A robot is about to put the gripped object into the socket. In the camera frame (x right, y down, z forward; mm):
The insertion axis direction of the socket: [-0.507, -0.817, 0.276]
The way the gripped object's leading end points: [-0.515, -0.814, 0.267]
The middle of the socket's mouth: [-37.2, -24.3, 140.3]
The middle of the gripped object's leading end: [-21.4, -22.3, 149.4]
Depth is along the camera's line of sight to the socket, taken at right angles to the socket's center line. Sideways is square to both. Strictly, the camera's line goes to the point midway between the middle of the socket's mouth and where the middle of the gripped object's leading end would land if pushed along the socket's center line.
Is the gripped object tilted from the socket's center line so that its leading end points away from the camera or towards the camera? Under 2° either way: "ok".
ok
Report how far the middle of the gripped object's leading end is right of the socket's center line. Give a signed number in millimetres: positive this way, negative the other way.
13.4
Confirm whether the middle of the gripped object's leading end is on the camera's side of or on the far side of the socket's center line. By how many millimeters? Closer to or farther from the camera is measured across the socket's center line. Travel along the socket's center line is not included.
far side, 10.2 mm
